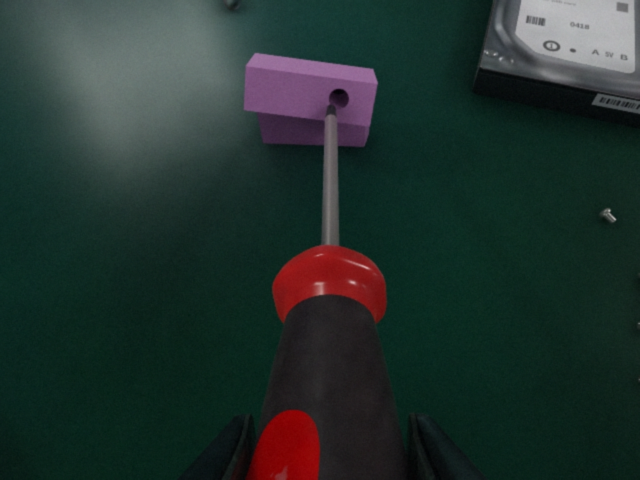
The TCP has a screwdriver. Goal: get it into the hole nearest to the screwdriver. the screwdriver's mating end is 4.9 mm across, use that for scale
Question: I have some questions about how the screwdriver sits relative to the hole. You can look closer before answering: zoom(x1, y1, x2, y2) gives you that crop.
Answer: zoom(280, 60, 380, 160)
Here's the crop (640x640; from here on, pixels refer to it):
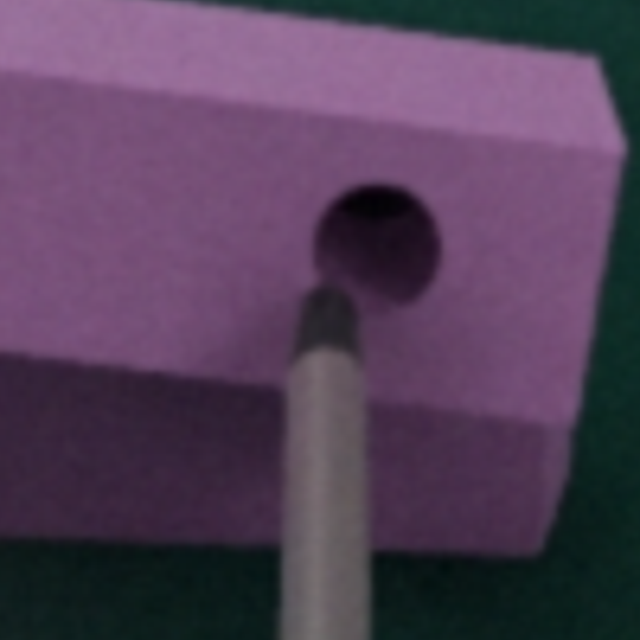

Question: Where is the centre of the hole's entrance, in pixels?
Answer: (376, 249)

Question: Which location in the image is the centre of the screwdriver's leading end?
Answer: (326, 292)

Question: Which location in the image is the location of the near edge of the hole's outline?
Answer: (376, 183)

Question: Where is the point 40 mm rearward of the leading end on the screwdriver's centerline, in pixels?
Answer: (318, 587)

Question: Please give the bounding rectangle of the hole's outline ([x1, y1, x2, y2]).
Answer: [312, 184, 441, 312]

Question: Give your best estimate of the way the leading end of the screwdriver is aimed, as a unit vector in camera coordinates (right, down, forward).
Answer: [0.03, -0.62, 0.79]

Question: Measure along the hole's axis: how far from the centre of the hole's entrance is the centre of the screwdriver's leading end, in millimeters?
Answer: Unclear when looking along the axis: roughly 0 to 6 mm. A look from the side would settle it.

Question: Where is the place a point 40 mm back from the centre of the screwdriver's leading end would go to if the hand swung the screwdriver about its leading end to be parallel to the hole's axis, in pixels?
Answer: (323, 498)

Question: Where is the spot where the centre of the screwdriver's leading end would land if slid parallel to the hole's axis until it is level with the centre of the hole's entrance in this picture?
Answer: (327, 288)

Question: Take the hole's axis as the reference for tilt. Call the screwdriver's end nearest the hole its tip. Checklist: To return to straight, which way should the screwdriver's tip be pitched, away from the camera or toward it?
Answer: The tip should be pitched 7° away from the camera.

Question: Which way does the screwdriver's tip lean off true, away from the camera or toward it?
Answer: Toward

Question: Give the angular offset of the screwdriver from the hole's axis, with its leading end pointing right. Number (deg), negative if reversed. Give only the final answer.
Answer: 0

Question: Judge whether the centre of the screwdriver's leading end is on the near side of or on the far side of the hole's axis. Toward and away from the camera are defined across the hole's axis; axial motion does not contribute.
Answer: far side

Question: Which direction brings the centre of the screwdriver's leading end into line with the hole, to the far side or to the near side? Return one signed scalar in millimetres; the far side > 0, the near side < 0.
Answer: -2.5
